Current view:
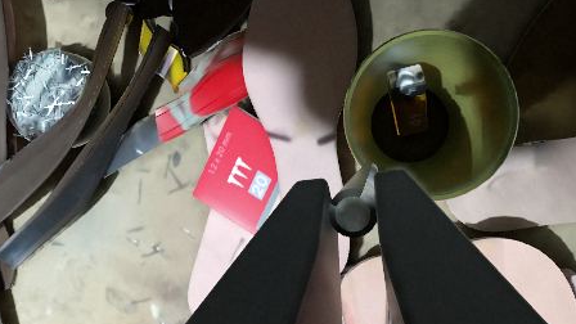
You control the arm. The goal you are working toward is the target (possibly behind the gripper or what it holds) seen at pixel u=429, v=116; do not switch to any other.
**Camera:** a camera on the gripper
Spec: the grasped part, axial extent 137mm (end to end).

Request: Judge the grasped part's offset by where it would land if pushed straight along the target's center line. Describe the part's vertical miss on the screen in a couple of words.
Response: Too far down

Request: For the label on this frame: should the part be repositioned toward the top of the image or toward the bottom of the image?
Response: Top

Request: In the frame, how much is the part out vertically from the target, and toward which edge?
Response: 22 mm, toward the bottom edge

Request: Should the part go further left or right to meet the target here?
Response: right
